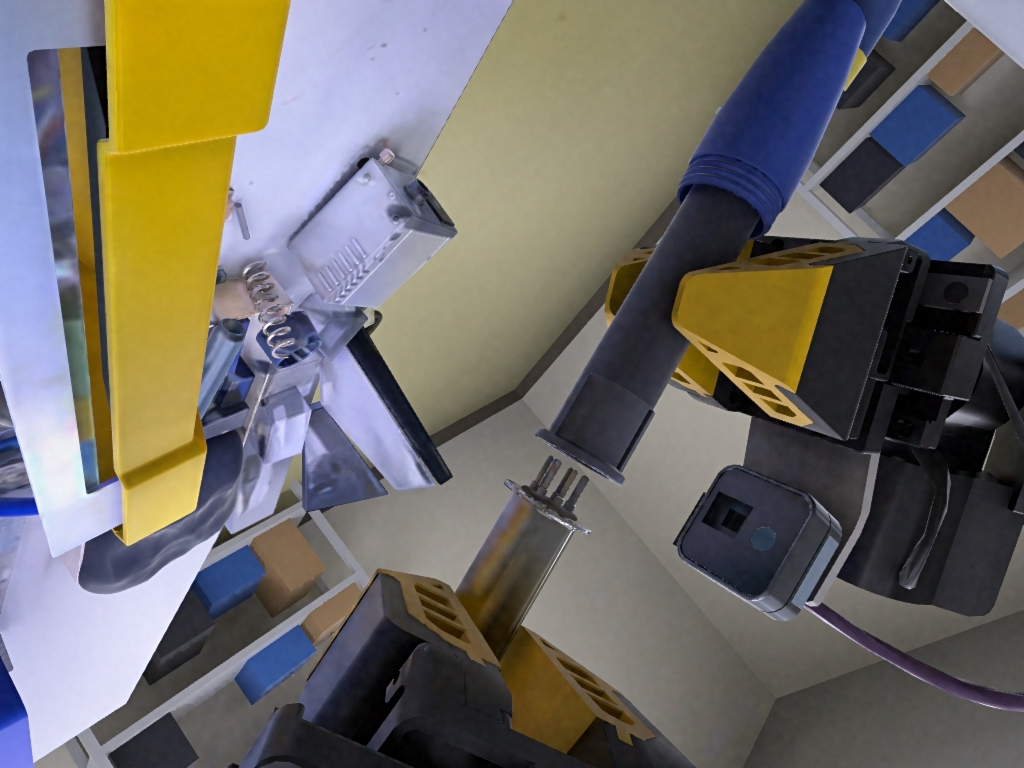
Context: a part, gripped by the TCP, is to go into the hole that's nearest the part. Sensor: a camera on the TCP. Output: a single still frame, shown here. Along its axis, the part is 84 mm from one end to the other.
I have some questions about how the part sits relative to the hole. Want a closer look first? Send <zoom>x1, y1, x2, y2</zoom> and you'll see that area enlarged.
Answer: <zoom>450, 380, 690, 620</zoom>
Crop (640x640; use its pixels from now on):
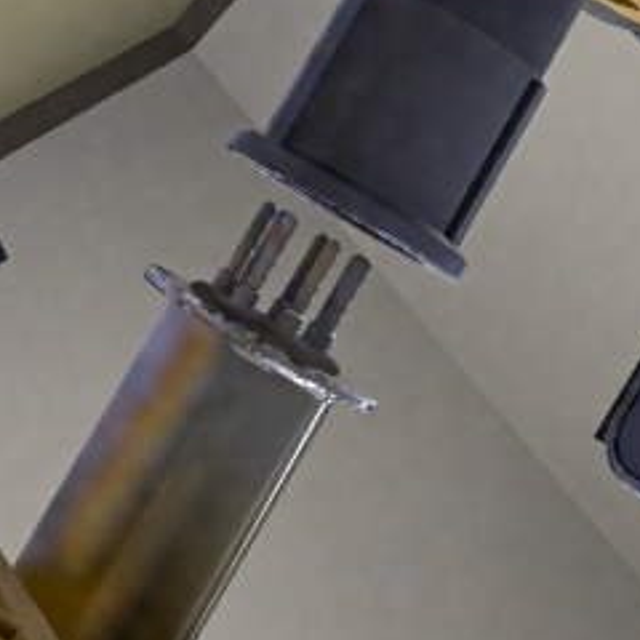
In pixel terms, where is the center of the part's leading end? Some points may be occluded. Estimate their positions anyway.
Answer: [320, 231]
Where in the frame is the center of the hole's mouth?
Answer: [340, 214]
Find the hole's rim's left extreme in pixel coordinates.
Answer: [258, 166]
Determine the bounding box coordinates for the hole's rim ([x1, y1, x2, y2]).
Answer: [259, 166, 423, 263]
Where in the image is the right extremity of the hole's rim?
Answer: [423, 263]
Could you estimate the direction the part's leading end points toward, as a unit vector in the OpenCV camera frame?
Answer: [0.51, -0.86, 0.07]
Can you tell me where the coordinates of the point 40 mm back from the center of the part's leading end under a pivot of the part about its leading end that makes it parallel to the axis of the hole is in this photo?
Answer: [132, 555]
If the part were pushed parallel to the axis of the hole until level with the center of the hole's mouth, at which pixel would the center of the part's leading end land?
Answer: [334, 208]
